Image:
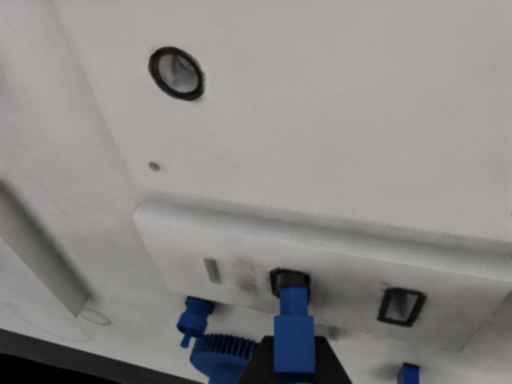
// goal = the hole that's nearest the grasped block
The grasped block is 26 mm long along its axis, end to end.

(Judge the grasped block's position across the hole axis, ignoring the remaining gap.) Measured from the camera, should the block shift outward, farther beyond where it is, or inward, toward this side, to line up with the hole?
Outward
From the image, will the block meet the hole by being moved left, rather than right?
Yes
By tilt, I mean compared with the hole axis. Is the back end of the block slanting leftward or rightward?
It slants rightward.
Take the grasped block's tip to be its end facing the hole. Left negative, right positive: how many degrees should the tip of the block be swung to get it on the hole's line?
12.9°
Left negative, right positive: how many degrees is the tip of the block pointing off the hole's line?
-12.9°
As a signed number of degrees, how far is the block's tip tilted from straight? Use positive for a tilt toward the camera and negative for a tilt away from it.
+8.3°
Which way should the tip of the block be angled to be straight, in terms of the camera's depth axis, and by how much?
Away from the camera, 8.3°
